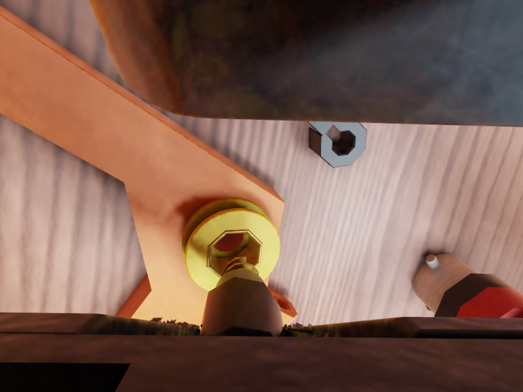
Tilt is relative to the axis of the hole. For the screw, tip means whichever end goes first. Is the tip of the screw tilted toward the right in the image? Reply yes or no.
yes
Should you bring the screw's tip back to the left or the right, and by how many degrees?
The left, 9°
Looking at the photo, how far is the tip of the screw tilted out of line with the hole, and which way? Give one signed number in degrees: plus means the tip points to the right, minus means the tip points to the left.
9°
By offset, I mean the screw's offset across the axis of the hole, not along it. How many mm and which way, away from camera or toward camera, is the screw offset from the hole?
4.4 mm away from the camera.
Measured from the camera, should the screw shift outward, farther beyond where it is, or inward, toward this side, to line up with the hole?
Inward
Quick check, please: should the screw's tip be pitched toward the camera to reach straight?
Yes
